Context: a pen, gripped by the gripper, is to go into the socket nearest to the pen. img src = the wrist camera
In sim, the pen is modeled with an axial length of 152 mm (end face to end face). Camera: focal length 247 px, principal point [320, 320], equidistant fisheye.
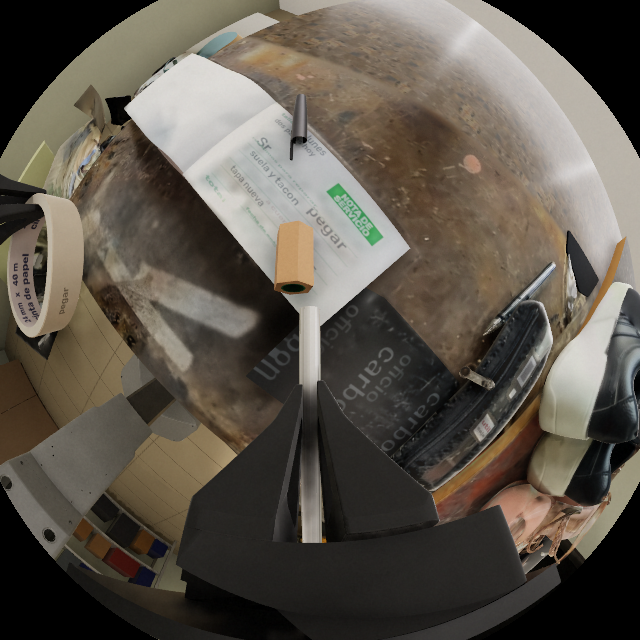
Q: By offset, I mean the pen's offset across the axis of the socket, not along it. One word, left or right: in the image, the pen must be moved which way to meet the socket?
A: left
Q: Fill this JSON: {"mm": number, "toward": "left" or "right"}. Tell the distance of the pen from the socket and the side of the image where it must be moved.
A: {"mm": 8.5, "toward": "left"}
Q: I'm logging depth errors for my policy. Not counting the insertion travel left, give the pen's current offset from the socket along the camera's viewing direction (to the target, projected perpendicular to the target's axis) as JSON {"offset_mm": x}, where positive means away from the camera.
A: {"offset_mm": -2.4}
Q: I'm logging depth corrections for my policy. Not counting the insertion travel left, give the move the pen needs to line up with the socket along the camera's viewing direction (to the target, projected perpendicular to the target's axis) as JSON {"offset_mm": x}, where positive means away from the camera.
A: {"offset_mm": 2.4}
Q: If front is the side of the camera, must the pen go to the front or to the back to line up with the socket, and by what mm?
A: To the back, 2.4 mm.
